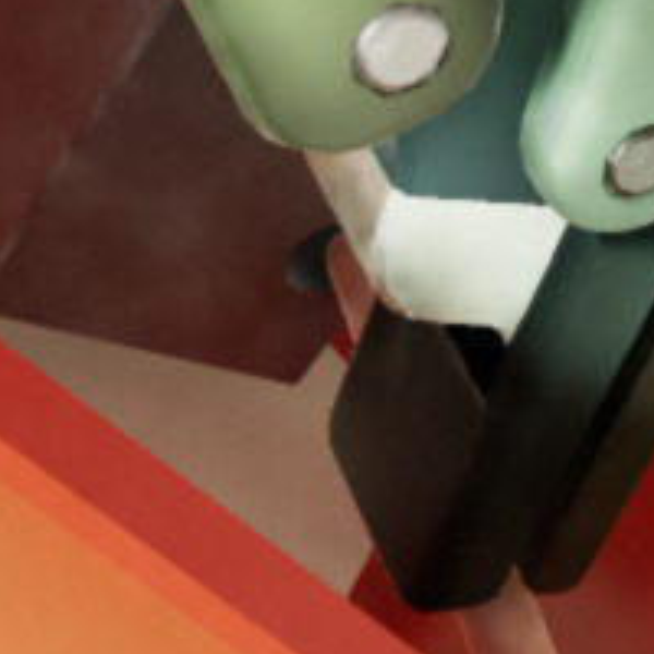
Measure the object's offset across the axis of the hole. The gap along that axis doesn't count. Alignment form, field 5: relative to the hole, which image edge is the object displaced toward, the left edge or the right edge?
Right edge
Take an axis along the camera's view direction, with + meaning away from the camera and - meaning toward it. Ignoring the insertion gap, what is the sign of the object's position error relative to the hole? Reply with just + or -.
-
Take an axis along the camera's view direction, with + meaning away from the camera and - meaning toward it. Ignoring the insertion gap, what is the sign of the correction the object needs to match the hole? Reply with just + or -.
+
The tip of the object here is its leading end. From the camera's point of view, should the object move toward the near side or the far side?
Toward the far side.
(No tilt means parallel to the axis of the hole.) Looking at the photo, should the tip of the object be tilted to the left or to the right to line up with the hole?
To the left.
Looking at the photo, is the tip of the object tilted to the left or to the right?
To the right.
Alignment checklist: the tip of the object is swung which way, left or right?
right
